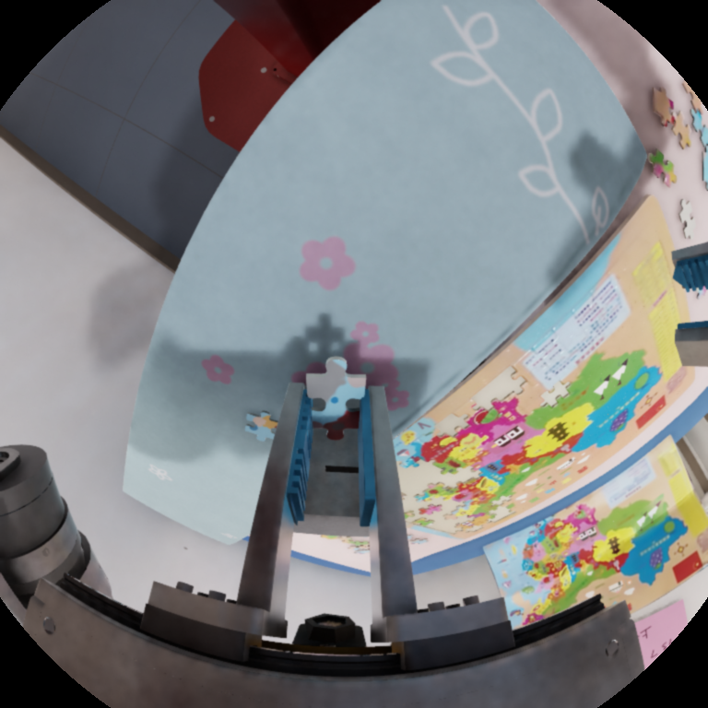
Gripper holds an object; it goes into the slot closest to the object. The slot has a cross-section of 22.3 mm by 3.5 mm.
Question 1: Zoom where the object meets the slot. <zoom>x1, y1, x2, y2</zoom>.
<zoom>240, 330, 410, 500</zoom>
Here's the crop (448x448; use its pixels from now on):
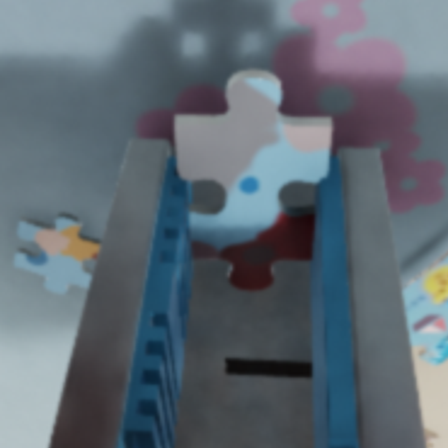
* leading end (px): [251, 287]
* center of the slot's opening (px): [285, 368]
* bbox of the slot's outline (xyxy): [223, 357, 347, 378]
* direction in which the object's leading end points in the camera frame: [-0.05, 0.83, 0.56]
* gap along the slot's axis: 22 mm
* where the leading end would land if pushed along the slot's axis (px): [251, 361]
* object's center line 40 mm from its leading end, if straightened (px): [251, 89]
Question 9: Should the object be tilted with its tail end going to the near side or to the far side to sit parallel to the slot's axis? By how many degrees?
near side, 1°
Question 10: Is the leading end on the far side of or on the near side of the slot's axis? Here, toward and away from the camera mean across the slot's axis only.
far side
